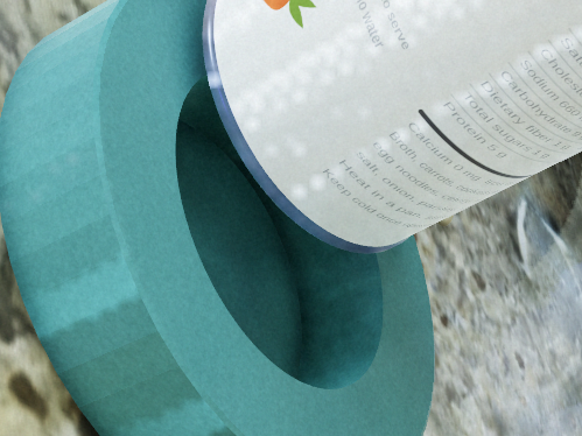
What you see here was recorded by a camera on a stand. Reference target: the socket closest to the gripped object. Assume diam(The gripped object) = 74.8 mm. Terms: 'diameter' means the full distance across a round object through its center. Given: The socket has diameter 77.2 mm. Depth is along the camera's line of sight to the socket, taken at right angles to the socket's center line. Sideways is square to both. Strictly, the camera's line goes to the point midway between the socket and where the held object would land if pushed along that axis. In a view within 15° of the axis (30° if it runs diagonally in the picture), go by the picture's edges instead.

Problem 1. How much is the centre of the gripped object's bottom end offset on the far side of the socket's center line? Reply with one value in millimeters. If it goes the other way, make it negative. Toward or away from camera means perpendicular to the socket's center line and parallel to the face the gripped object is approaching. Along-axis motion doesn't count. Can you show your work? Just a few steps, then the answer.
Leading end at (320, 104), socket at (287, 228)
Gap along the axis ≈ 9.8 mm
Pushed straight in, it lands at (287, 121)
Its miss has a component of 45.3 px to the far side
Scale that way ≈ 2.07 px/mm
Offset = 45.3 / 2.07 = 21.9 mm
So: 21.9
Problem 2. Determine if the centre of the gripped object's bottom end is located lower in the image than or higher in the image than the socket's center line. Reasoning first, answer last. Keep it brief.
Leading end at (320, 104), socket at (287, 228)
Gap along the axis ≈ 9.8 mm
Pushed straight in, it lands at (287, 121)
Its miss has a component of 97.1 px toward the top of the picture
Scale that way ≈ 4.35 px/mm
Offset = 97.1 / 4.35 = 22.3 mm
So: higher
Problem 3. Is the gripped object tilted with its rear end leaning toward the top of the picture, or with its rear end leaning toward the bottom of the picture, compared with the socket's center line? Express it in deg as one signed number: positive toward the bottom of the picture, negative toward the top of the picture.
-3
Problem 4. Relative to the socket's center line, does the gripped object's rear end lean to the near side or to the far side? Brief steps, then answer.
Leading end at (320, 104)
50 mm back along its center line: (487, 6)
If it were straight, that would be at (503, 13)
The difference has a component of 10.0 px to the near side
At about 1.6 px/mm, that's 10.0 / 1.6 = 6.2 mm
Its rear end leans asin(6.2 / 50) = 7° that way, so its leading end points to the far side
So: near side
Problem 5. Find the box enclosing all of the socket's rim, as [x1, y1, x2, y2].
[176, 70, 383, 389]
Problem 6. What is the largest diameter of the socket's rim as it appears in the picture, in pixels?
341 px
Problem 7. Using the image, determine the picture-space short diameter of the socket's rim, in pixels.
168 px
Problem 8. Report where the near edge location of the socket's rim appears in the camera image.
(206, 272)
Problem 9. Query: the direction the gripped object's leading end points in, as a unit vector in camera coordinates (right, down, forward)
[-0.73, 0.29, 0.62]
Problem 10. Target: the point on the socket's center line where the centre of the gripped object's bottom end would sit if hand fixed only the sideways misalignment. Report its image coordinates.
(321, 213)
